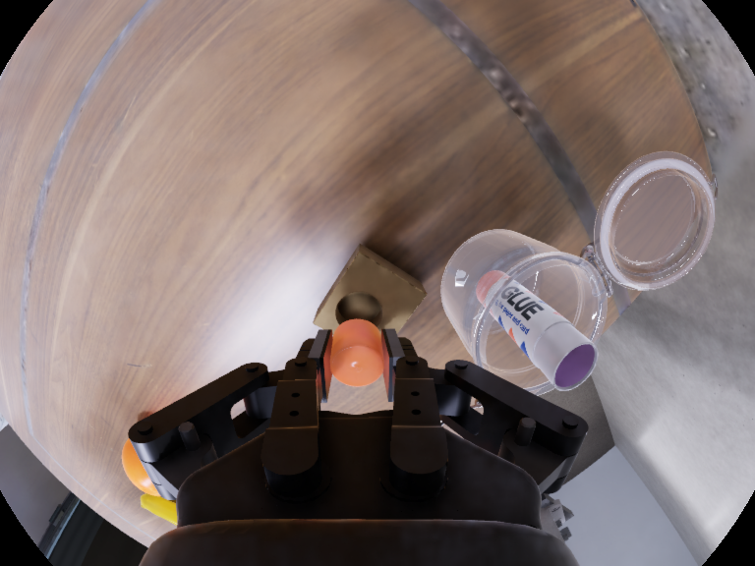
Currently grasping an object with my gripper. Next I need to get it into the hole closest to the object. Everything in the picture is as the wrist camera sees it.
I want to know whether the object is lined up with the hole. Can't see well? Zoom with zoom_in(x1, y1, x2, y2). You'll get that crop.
zoom_in(280, 250, 420, 390)
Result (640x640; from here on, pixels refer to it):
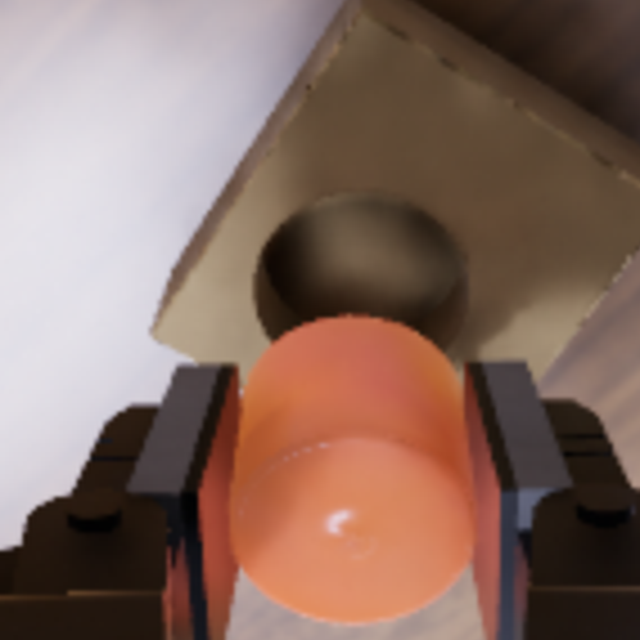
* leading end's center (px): [353, 413]
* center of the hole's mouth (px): [361, 293]
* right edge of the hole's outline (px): [469, 296]
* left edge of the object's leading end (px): [240, 410]
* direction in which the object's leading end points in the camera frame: [-0.06, -0.35, 0.93]
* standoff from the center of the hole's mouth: 17.7 mm
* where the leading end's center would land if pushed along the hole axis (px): [355, 346]
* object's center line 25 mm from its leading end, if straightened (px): [349, 532]
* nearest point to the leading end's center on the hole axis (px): [359, 356]
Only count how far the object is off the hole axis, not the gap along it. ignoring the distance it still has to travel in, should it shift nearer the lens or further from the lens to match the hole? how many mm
nearer the lens, 8.0 mm
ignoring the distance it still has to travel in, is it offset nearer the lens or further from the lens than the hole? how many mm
further from the lens, 8.0 mm
